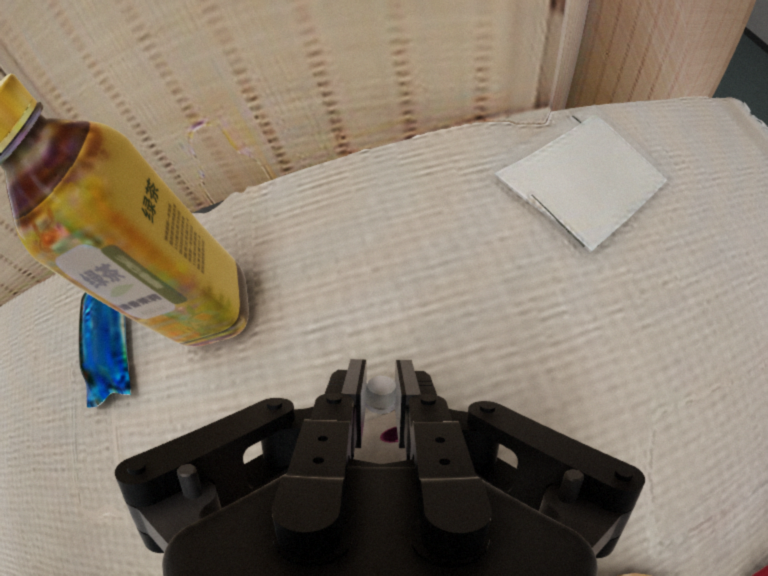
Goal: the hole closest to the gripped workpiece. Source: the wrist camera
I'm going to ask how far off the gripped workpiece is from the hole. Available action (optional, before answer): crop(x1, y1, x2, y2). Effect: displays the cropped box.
crop(320, 360, 430, 470)
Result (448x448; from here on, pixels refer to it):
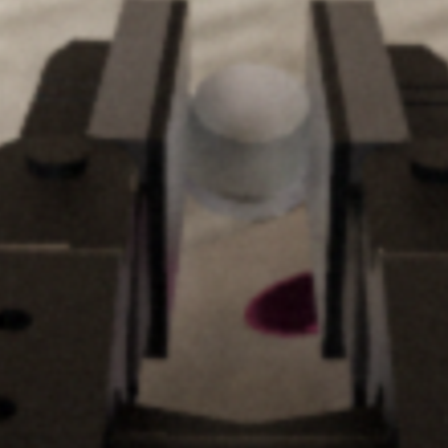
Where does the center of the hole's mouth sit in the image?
(319, 299)
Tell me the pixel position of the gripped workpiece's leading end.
(248, 172)
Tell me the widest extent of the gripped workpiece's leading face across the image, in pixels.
132
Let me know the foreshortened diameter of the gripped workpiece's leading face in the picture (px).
92
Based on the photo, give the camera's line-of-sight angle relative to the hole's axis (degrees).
64.4
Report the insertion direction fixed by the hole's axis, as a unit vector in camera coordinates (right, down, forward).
[0.23, 0.97, 0.06]
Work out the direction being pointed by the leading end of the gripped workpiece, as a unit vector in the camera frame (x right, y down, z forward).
[-0.02, 0.88, 0.47]
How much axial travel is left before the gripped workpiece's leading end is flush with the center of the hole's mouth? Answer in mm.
17.7 mm
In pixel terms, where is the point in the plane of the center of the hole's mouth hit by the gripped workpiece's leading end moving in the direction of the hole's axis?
(285, 316)
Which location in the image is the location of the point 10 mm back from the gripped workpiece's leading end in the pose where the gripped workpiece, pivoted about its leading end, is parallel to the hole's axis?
(226, 86)
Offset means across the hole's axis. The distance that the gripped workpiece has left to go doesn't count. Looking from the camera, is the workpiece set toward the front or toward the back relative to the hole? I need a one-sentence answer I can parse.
It is set toward the front.
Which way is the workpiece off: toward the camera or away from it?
Toward the camera, 2.0 mm.
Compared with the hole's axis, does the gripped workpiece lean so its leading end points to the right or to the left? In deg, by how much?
11.1° left
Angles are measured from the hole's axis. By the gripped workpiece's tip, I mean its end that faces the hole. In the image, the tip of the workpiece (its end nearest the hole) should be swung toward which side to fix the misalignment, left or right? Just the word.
right
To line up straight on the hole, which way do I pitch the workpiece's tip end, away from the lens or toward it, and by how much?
Toward the lens, 26.7°
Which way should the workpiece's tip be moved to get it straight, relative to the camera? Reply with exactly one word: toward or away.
toward
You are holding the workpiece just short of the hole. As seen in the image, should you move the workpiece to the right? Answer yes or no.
Yes
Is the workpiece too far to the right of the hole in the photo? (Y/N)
N
